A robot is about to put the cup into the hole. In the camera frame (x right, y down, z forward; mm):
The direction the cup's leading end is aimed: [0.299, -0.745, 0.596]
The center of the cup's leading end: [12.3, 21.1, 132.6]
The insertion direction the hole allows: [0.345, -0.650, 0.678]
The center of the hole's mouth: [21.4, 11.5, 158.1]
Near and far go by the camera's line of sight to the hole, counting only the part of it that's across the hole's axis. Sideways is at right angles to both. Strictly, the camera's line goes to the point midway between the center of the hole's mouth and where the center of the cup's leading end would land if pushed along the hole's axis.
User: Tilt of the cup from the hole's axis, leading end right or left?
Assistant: Left

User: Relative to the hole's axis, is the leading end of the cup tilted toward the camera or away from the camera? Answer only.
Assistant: Toward

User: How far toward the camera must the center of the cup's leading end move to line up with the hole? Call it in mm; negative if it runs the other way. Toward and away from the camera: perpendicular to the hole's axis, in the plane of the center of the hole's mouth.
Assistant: -10.6
